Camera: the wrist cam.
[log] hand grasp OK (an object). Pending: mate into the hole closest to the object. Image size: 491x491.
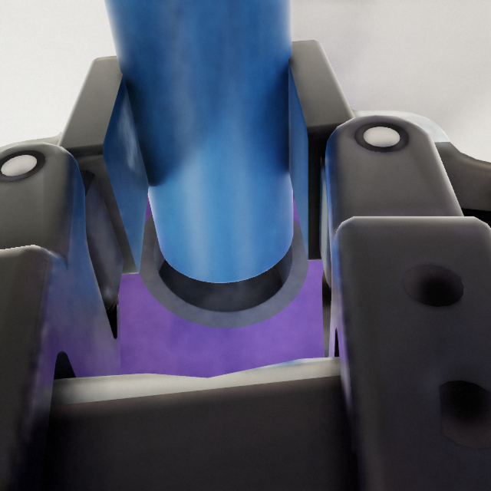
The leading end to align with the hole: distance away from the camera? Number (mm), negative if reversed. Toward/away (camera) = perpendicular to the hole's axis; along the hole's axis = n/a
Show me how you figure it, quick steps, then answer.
Leading end at x=226, y=236, hole at x=223, y=250
Gap along the axis ≈ 5.9 mm
Pushed straight in, it lands at x=224, y=251
Its miss has a component of 0.9 px nearer to the camera
Scale that way ≈ 3.63 px/mm
Offset = 0.9 / 3.63 = 0.2 mm
Answer: 0.2

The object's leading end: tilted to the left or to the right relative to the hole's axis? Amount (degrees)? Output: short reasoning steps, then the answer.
Leading end at x=226, y=236
50 mm back along its center line: x=199, y=3
If it were straight, that would be at x=249, y=36
The difference has a component of 55.1 px to the left
At about 6.57 px/mm, that's 55.1 / 6.57 = 8.4 mm
Its rear end leans asin(8.4 / 50) = 10° that way, so its leading end points to the right
Answer: right, 10°

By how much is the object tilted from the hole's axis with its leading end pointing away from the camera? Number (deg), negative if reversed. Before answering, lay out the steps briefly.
If it were straight, the object would be seen about 36° from end-on
It's seen about 48° from end-on
Its rear end leans 48 - 36 = 12° further from the camera, so its leading end points nearer to the camera
Answer: -12
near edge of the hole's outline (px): x=217, y=311
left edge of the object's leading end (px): x=160, y=237
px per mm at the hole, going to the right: 4.4
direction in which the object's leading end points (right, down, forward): [0.06, 0.73, 0.68]
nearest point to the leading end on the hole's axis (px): x=225, y=235
